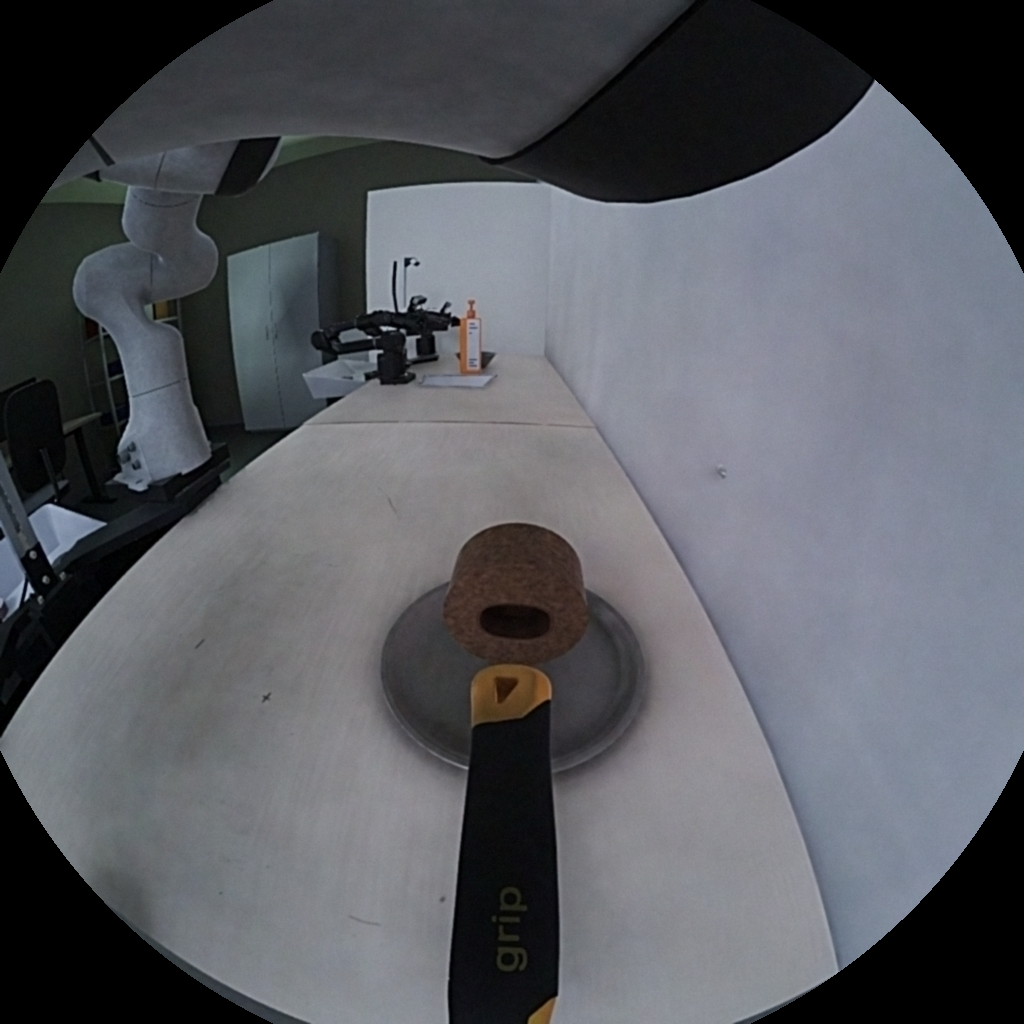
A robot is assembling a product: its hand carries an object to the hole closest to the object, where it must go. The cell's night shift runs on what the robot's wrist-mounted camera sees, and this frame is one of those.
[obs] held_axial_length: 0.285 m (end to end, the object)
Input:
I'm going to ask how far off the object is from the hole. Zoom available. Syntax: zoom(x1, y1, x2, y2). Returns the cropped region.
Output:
zoom(290, 510, 760, 980)
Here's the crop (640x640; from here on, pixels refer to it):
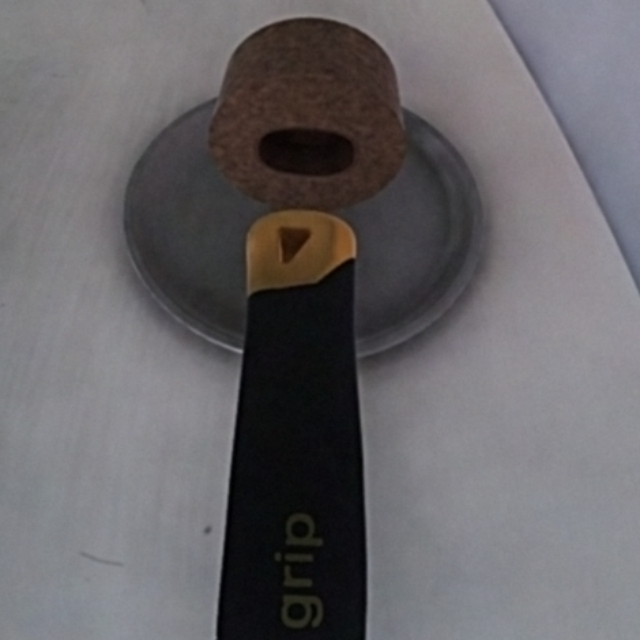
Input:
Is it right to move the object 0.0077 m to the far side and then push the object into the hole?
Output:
No. Swing the object's tail end 6 degrees to the far side, pivoting on its leading end. Then make that move, and slide it straight in.
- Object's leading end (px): (301, 226)
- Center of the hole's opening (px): (306, 153)
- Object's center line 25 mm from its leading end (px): (299, 282)
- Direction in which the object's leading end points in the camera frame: [0.03, -0.40, 0.92]
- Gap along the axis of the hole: 0.0443 m
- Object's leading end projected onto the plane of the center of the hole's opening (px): (307, 140)
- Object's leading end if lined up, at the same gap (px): (300, 238)
